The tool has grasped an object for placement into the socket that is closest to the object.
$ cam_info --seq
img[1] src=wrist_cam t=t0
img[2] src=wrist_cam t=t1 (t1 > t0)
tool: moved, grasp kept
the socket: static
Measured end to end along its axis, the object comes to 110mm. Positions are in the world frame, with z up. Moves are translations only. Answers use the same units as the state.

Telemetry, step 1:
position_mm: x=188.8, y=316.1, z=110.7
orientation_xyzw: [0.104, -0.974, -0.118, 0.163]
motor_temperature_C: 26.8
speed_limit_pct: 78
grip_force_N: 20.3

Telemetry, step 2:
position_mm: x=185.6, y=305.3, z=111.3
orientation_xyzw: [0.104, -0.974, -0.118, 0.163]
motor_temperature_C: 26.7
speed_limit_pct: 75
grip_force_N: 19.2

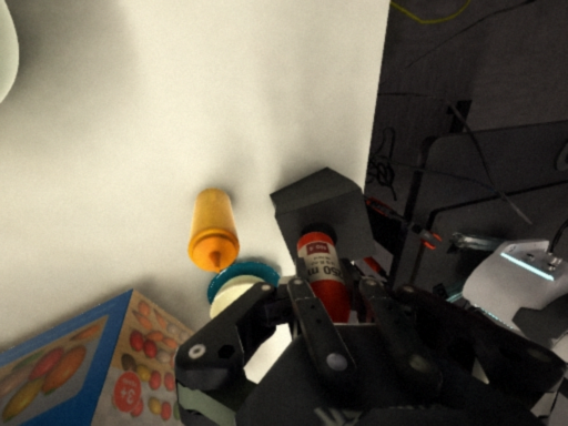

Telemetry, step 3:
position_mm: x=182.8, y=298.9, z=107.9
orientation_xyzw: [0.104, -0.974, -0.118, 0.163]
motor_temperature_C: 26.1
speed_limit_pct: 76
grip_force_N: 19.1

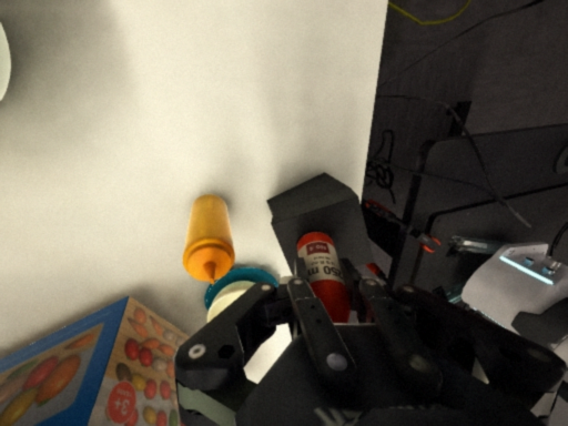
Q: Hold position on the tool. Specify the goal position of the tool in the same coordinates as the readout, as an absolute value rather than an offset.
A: x=182.8, y=298.9, z=107.9
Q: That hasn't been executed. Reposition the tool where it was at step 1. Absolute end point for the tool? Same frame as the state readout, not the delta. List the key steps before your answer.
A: Now at x=182.8, y=298.9, z=107.9
Move by x=6.0, y=17.2, z=2.8
x: 182.8 + 6.0 = 188.8
y: 298.9 + 17.2 = 316.1
z: 107.9 + 2.8 = 110.7
Answer: x=188.8, y=316.1, z=110.7
